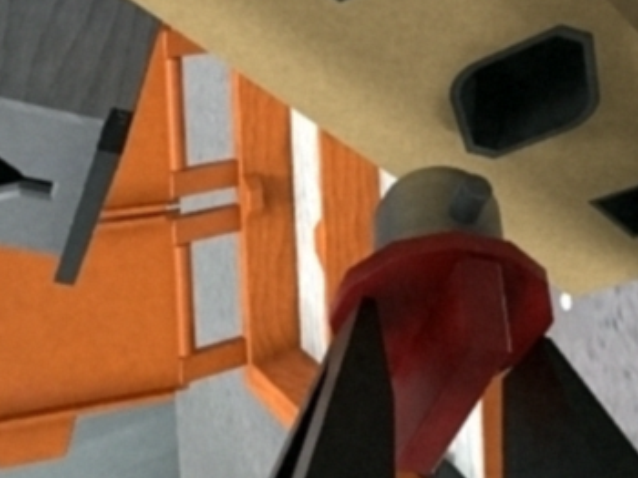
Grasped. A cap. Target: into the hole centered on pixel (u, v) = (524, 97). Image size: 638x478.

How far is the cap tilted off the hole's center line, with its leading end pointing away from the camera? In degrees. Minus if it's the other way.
14
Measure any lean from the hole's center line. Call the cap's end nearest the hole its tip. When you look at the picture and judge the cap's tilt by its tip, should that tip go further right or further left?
The tip should go further right.
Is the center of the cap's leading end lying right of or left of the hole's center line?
left
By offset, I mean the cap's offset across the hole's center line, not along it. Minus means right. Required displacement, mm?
-11.8 mm
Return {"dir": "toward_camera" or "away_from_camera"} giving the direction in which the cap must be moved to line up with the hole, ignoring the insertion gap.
{"dir": "toward_camera"}
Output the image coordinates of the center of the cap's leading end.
(435, 202)
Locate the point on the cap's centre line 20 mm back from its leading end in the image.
(444, 331)
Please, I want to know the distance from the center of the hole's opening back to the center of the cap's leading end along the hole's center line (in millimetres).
12.5 mm
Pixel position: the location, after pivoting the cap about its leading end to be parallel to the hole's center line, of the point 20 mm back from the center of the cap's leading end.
(427, 352)
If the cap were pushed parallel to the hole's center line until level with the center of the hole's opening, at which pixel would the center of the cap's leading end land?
(440, 123)
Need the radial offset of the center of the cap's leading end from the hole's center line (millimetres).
13.6 mm
